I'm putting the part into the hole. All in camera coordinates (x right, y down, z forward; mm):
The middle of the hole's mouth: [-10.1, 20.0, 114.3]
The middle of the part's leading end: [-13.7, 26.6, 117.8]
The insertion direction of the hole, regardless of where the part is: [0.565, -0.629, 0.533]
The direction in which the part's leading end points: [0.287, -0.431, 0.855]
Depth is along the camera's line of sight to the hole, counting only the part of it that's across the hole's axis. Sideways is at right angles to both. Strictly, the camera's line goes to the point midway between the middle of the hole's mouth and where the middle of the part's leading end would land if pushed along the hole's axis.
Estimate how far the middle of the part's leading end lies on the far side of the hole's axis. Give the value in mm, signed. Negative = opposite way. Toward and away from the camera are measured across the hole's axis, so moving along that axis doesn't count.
+7
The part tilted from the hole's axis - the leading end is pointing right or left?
Left
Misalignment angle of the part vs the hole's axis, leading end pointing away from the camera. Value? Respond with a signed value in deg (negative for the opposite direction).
+27
